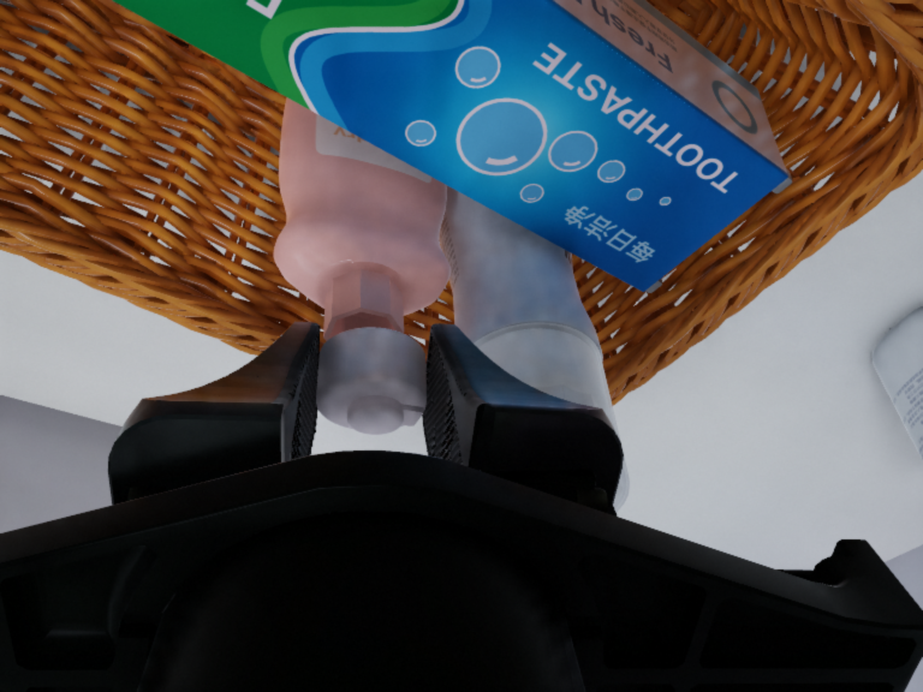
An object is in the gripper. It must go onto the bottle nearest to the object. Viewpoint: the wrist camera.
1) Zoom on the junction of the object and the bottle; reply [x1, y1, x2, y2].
[270, 280, 470, 480]
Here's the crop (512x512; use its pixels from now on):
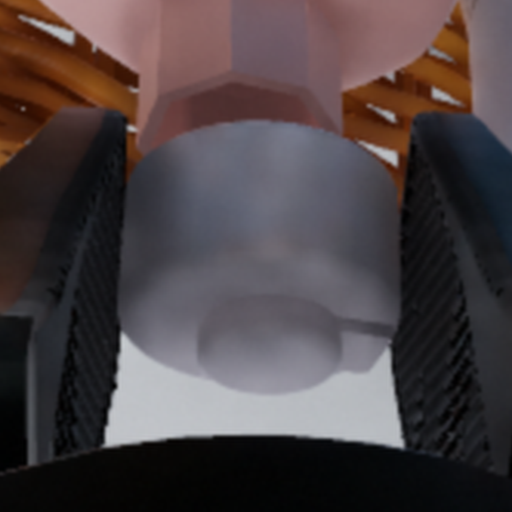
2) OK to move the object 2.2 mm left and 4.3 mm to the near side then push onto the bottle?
Not yet. That move goes the wrong way. Swing the object's back end 8.0° to the near side, pivoting on its leading end. Shift the object 2.2 mm left and 4.3 mm to the far side. Then push it straight on.
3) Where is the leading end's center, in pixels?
[262, 190]
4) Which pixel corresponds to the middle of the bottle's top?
[239, 140]
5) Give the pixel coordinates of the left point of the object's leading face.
[125, 188]
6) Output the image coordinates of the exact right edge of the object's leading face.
[398, 193]
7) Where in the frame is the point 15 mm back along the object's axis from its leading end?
[259, 331]
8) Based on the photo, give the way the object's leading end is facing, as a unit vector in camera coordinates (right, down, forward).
[-0.04, -0.84, 0.54]
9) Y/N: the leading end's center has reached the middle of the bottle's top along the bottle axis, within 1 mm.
no
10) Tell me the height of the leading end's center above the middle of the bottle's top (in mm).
10.1 mm
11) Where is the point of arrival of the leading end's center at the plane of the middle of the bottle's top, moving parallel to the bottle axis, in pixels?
[262, 111]
